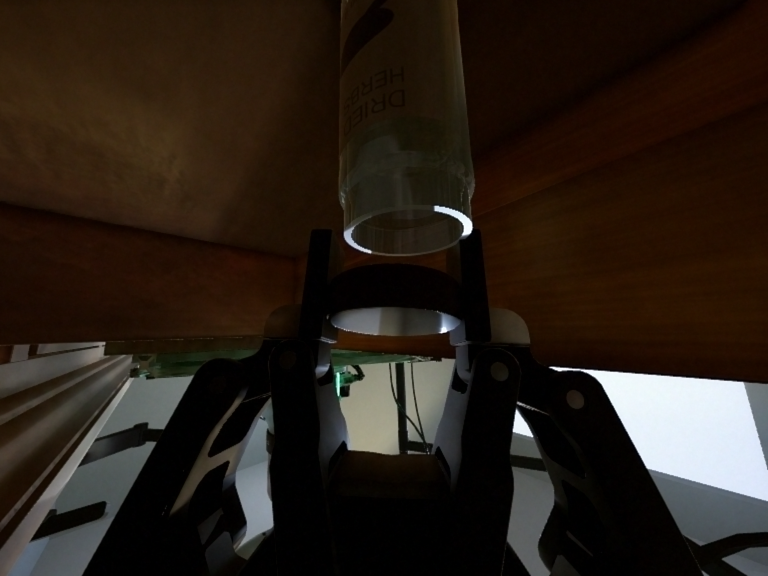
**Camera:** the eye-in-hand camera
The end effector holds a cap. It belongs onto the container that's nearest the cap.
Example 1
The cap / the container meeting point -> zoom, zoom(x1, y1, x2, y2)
zoom(310, 110, 580, 380)
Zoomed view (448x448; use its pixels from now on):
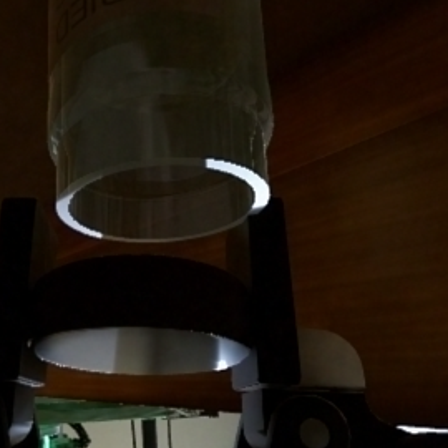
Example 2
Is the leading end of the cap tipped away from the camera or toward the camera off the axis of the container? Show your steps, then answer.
If it were straight, the cap would be seen about 81° from end-on
It's seen about 70° from end-on
Its tail end leans 81 - 70 = 11° toward the camera, so its leading end points away from the camera
=> Away
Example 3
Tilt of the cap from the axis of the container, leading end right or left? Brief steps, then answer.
Leading end at [139, 300]
10 mm back along its center line: [138, 346]
If it were straight, that would be at [141, 347]
The difference has a component of 2.3 px left
At about 4.87 px/mm, that's 2.3 / 4.87 = 0.5 mm
Its tail end leans asin(0.5 / 10) = 3° that way, so its leading end points right
=> Right
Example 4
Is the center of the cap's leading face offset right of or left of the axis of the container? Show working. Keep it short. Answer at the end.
Leading end at [139, 300], container at [160, 211]
Gap along the axis ≈ 14.8 mm
Pushed straight on, it lands at [136, 233]
Its miss has a component of 24.5 px left
Scale that way ≈ 4.94 px/mm
Offset = 24.5 / 4.94 = 5.0 mm
=> Left
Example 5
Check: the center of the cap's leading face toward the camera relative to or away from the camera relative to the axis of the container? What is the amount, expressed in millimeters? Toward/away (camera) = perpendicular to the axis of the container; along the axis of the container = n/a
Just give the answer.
Away, 12.0 mm
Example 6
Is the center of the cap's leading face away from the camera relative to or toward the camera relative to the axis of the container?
Away
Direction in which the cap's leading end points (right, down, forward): [0.03, -0.93, 0.36]
